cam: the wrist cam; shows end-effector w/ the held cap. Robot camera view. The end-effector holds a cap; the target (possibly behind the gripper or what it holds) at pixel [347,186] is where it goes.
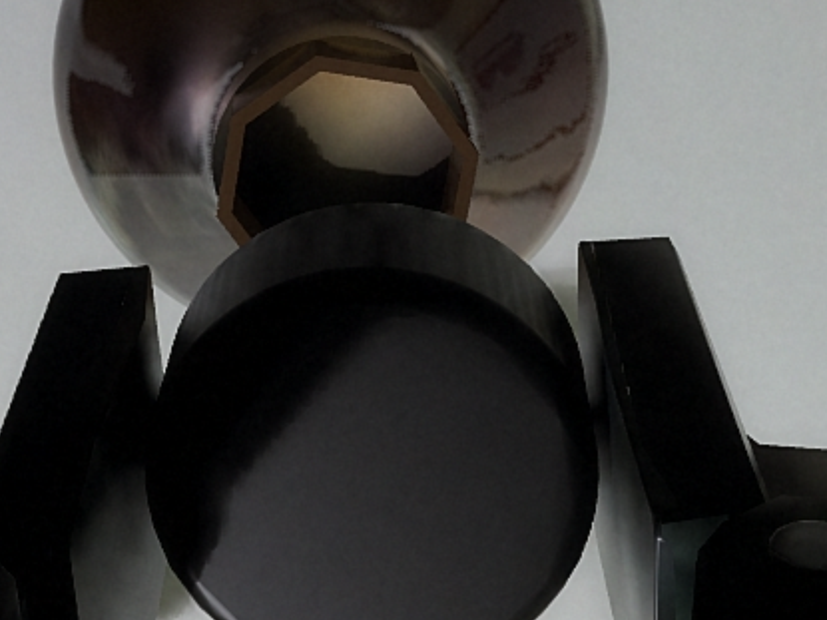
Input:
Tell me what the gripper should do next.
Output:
Swing the cap's tail end 4° to the right and 3° toward the top of the picture, pivoting on its leading end. Move the cap 6.5 mm toward the top of the picture. Then guide it straight on.
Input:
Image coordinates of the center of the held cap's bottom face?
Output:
(373, 400)
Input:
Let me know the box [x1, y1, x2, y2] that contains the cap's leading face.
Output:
[167, 202, 584, 585]
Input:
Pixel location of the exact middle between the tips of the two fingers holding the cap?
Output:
(374, 357)
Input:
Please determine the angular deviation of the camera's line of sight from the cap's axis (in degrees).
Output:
23°
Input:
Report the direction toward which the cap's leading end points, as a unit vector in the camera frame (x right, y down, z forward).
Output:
[0.08, -0.31, 0.95]
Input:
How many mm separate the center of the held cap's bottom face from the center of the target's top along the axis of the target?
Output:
Hard to tell when looking along the axis: probably 38 to 56 mm. A side view would help.
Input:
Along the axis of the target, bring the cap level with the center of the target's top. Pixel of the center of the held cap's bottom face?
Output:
(353, 252)
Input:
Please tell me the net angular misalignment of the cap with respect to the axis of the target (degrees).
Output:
5°
